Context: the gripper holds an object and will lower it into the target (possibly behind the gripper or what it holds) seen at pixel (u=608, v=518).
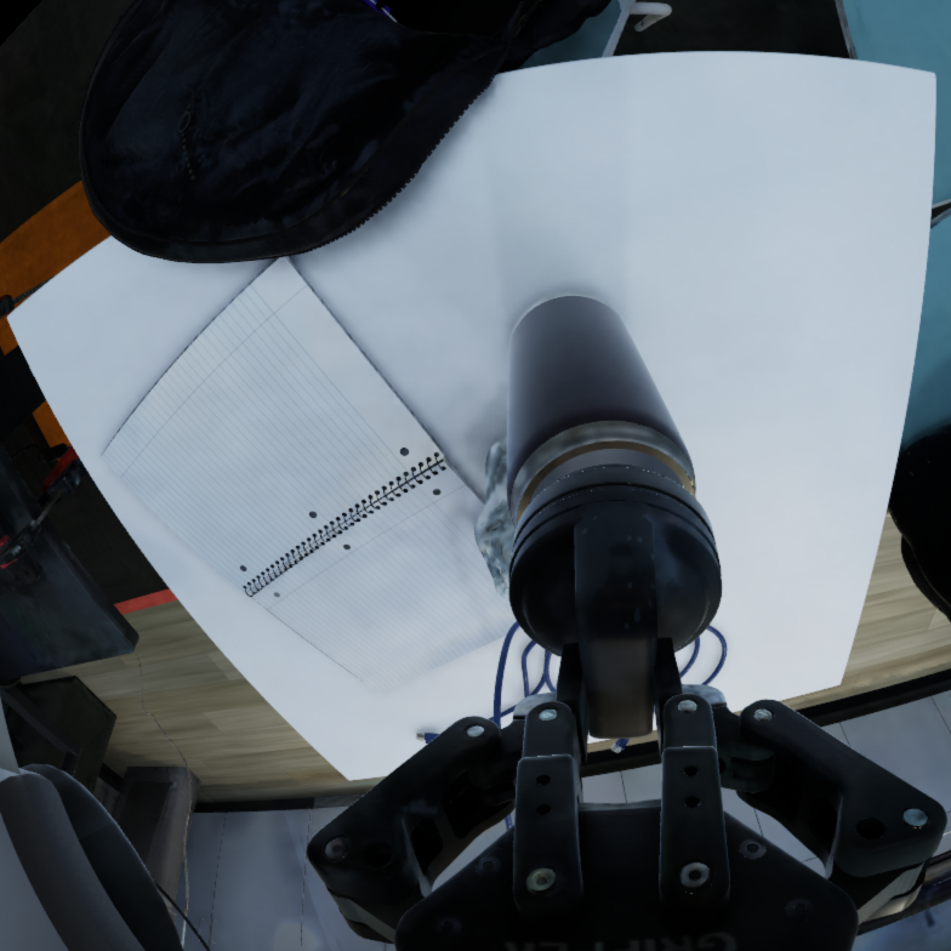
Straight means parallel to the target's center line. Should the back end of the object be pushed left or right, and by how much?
Right, 7°
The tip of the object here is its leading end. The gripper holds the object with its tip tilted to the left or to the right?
The tip is tilted to the right.
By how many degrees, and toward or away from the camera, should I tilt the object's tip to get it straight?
2 degrees, toward the camera.
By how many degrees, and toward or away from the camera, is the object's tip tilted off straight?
2 degrees, away from the camera.
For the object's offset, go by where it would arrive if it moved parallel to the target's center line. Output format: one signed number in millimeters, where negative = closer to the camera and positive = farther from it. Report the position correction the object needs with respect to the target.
5
